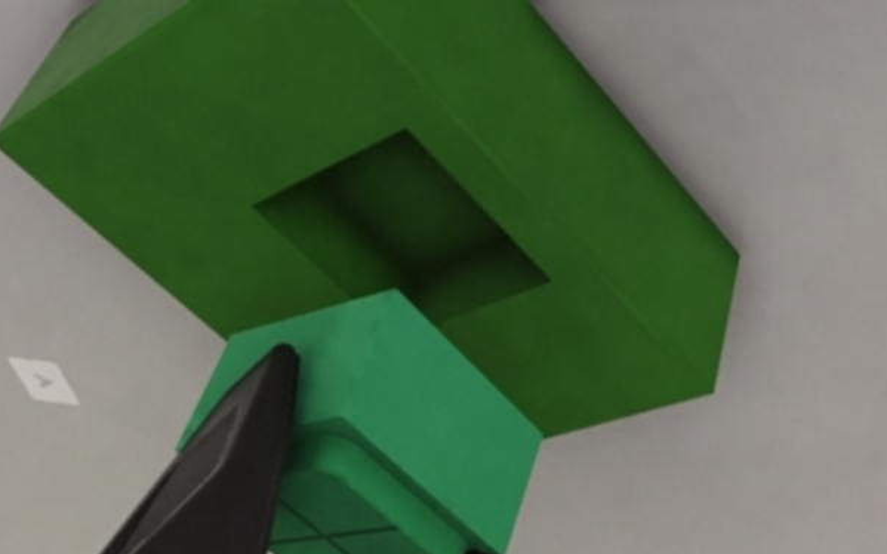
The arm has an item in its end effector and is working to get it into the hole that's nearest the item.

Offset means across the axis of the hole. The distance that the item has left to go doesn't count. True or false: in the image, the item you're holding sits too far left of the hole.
False

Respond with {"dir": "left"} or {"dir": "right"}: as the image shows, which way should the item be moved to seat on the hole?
{"dir": "left"}

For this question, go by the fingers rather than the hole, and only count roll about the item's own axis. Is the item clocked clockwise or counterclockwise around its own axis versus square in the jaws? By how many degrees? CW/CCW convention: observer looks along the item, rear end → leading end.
clockwise, 9°

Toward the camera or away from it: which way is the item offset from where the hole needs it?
Toward

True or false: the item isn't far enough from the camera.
True

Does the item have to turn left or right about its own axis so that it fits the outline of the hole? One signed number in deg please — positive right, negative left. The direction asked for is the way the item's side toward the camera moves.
-3

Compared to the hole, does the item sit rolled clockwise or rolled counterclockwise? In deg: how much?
clockwise, 3°

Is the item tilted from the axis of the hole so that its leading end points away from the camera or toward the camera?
toward

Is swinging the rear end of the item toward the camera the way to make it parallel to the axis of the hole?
yes

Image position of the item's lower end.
(385, 384)

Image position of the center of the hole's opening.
(399, 243)

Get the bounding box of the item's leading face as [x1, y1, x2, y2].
[230, 287, 544, 463]

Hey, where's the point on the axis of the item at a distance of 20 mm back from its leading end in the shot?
(335, 509)

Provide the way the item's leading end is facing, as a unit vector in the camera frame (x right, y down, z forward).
[0.30, -0.79, 0.54]

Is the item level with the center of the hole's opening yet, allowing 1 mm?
no

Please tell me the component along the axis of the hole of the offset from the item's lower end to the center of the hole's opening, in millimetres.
34 mm

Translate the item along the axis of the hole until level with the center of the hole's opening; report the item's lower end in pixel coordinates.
(450, 211)
